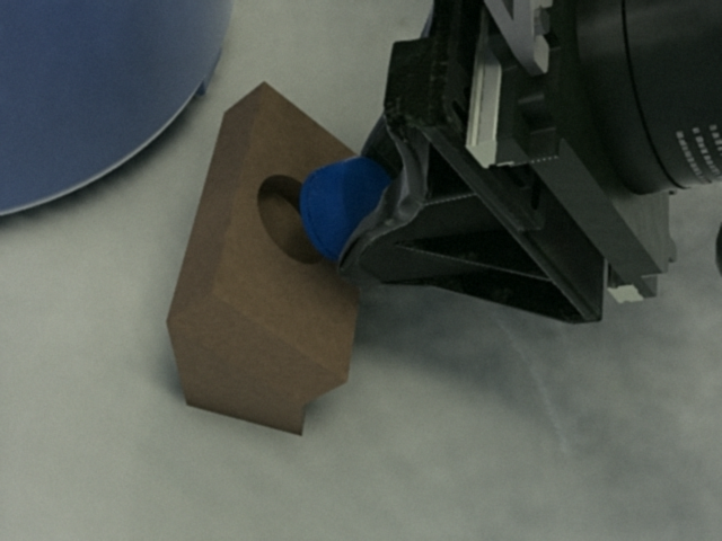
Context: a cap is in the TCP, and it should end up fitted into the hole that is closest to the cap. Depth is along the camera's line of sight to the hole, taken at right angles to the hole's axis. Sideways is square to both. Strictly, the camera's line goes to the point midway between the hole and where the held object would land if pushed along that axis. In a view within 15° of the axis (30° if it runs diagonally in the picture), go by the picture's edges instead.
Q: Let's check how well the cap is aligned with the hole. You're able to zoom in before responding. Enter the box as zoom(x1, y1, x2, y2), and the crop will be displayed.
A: zoom(240, 130, 450, 340)
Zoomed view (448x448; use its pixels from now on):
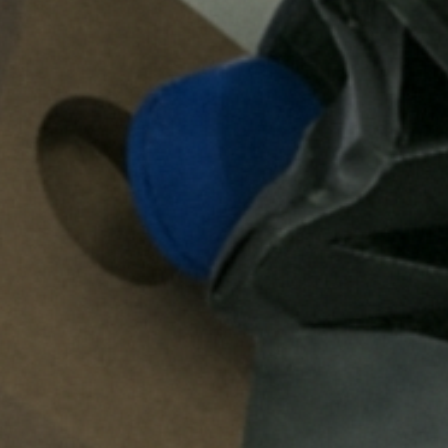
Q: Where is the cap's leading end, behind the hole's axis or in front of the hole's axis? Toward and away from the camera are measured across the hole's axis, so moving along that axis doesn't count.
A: behind
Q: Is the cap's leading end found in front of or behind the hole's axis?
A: behind
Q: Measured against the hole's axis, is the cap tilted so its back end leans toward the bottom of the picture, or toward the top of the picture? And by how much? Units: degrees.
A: down, 12 degrees
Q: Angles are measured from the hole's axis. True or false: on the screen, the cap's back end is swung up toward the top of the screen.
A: False
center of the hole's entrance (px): (118, 189)
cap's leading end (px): (197, 181)
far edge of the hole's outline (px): (171, 156)
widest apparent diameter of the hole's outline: 213 px
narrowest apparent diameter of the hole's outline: 129 px
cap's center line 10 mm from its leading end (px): (251, 164)
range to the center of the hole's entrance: 35.2 cm
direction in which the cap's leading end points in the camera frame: [-0.76, 0.20, 0.61]
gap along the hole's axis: 9 mm
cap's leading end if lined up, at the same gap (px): (160, 162)
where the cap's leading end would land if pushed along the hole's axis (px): (155, 208)
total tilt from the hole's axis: 13 degrees
